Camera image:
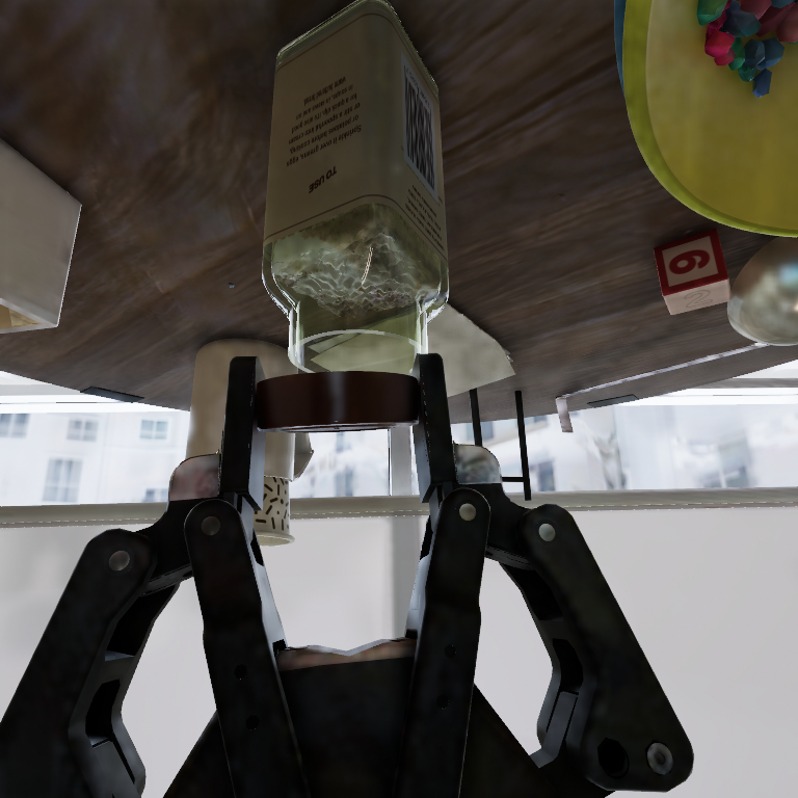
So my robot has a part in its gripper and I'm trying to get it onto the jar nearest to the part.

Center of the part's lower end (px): (338, 383)
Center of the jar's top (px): (358, 358)
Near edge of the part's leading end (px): (337, 370)
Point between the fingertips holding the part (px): (337, 365)
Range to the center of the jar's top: 13.8 cm
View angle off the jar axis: 69°
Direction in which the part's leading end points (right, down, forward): [-0.05, -0.99, 0.10]
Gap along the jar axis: 6.3 mm
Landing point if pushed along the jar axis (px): (338, 362)
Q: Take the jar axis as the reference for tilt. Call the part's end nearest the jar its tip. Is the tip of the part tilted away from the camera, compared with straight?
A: No
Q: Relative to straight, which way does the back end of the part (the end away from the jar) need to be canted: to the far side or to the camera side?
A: Camera side
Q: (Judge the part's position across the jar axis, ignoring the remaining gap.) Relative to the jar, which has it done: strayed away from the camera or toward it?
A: away
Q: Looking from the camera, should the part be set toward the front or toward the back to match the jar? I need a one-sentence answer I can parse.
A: It should be set toward the front.
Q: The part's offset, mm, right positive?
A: -5.7 mm
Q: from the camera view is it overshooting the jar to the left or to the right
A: to the left
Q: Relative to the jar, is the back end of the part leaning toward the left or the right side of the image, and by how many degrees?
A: Toward the right side, 3 degrees
